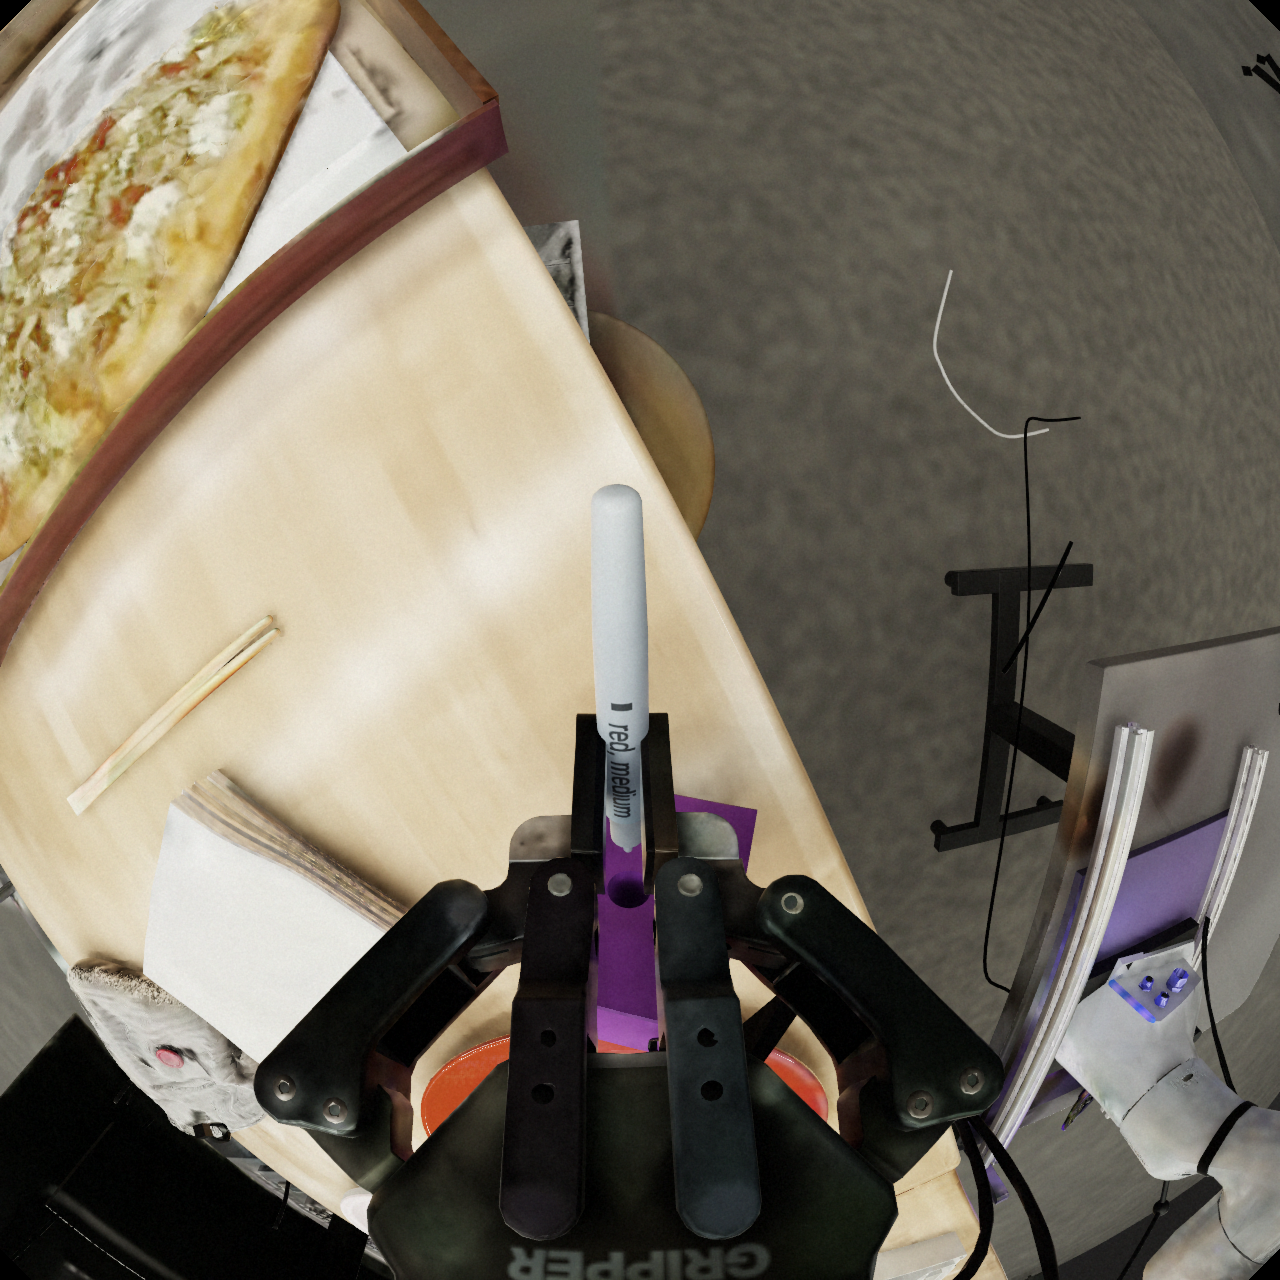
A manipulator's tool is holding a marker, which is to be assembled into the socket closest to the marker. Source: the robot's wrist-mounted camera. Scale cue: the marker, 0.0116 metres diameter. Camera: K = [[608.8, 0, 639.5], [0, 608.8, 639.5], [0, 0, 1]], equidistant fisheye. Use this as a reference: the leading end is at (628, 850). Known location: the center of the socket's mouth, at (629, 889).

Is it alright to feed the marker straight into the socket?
Yes. It's lined up and straight, so push it straight in.

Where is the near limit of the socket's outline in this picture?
(629, 908)

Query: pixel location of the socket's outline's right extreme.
(651, 888)

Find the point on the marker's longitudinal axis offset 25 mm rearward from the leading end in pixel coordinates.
(626, 800)

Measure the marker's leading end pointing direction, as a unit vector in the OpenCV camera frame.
[0.00, 0.77, 0.63]

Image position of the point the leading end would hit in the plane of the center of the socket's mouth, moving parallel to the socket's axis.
(628, 888)

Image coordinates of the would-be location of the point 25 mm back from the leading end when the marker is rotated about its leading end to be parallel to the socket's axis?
(627, 798)

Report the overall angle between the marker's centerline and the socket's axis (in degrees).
1
